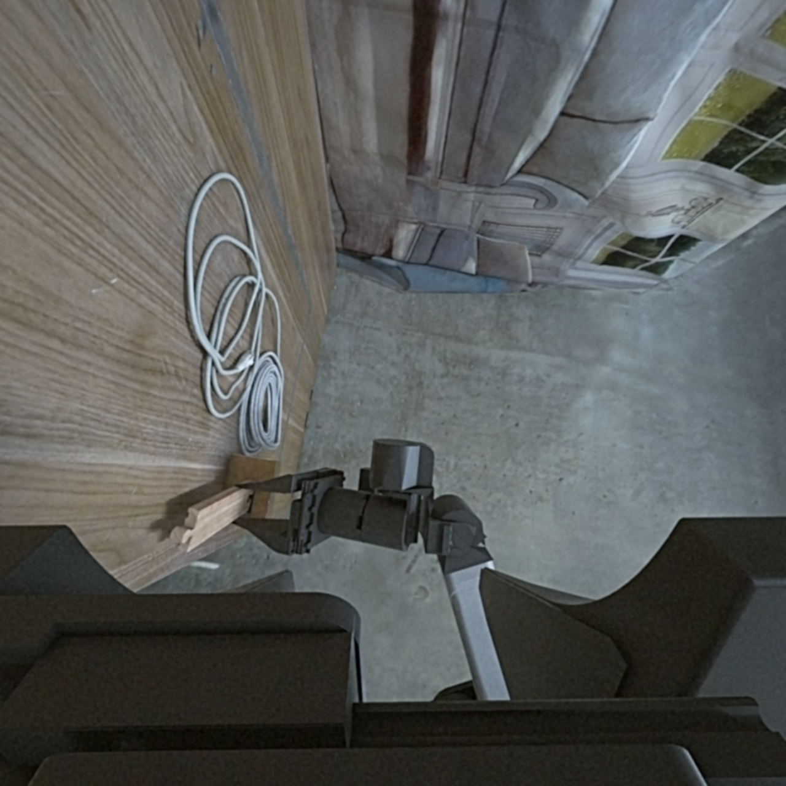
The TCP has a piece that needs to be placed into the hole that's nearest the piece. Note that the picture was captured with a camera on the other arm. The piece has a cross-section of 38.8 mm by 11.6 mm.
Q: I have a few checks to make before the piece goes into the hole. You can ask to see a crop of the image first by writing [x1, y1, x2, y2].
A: [190, 450, 290, 550]
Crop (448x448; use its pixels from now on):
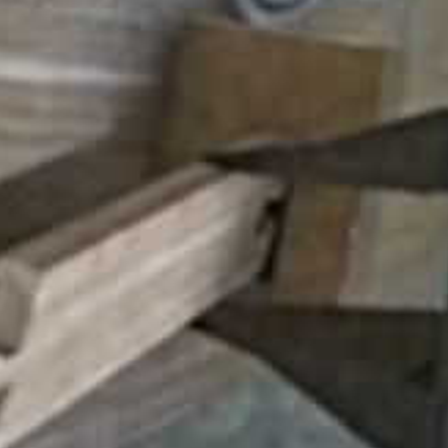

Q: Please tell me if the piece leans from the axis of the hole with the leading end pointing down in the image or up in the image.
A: Up

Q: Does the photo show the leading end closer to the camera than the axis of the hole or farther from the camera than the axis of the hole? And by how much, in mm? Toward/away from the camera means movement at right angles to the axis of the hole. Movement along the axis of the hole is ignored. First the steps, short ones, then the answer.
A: Leading end at (261, 200), hole at (262, 219)
Gap along the axis ≈ 7.7 mm
Pushed straight in, it lands at (269, 197)
Its miss has a component of 13.0 px closer to the camera
Scale that way ≈ 3.55 px/mm
Offset = 13.0 / 3.55 = 3.7 mm
Answer: Closer, 3.7 mm

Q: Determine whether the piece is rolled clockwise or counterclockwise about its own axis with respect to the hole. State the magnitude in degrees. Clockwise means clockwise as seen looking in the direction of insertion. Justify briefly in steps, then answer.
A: Across its leading end, its midline runs from (242, 194) to (281, 205)
Matched to the hole, that would run from (242, 197) to (281, 203)
So it's rolled about 7° clockwise
Answer: Clockwise, 7°

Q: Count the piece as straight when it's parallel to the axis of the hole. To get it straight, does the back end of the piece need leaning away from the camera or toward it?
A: Toward the camera

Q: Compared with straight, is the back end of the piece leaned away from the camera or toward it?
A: Away from the camera

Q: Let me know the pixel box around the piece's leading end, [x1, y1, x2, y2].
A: [223, 129, 300, 270]

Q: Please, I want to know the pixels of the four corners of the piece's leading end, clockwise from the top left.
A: (262, 129), (300, 140), (261, 270), (223, 259)

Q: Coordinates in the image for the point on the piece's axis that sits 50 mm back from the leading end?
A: (191, 241)

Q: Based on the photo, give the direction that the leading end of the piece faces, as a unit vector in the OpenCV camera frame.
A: [-0.01, 0.05, 1.00]

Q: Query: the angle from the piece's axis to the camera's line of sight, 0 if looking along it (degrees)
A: 23°

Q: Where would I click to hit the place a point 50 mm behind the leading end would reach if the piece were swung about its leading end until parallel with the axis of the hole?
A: (204, 218)
